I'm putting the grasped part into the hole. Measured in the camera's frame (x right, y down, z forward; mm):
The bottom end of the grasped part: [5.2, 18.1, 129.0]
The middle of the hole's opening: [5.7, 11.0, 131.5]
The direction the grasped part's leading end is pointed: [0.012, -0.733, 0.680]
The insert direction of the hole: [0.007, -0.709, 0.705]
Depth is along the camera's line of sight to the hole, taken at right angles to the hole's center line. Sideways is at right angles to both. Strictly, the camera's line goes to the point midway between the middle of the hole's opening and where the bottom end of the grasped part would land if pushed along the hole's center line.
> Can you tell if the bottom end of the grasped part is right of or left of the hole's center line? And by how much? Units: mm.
Left, 0.6 mm
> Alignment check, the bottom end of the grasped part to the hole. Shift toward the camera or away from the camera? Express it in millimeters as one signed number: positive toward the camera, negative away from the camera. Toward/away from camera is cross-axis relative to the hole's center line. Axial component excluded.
3.2
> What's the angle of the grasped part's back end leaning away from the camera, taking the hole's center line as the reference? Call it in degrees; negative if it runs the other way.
2
